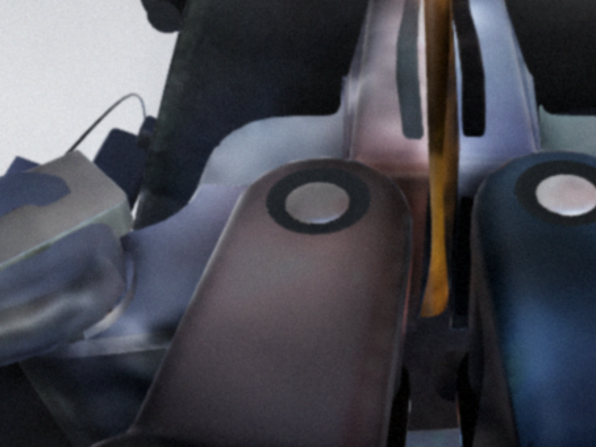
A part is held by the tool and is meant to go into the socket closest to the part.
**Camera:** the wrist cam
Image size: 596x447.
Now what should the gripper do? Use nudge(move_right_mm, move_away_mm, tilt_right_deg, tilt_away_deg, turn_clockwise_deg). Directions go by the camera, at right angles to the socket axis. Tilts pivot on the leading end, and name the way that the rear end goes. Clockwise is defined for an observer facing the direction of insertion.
nudge(3.3, -8.5, -9, -12, 0)
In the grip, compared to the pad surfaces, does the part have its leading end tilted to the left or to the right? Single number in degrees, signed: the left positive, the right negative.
0.0
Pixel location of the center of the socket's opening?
(461, 375)
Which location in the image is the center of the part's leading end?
(427, 307)
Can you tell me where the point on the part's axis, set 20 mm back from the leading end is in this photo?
(430, 204)
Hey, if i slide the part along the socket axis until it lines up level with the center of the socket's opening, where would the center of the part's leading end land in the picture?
(433, 336)
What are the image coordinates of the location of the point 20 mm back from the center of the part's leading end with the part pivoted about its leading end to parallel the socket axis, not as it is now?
(410, 226)
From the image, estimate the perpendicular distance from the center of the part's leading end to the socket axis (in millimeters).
9.1
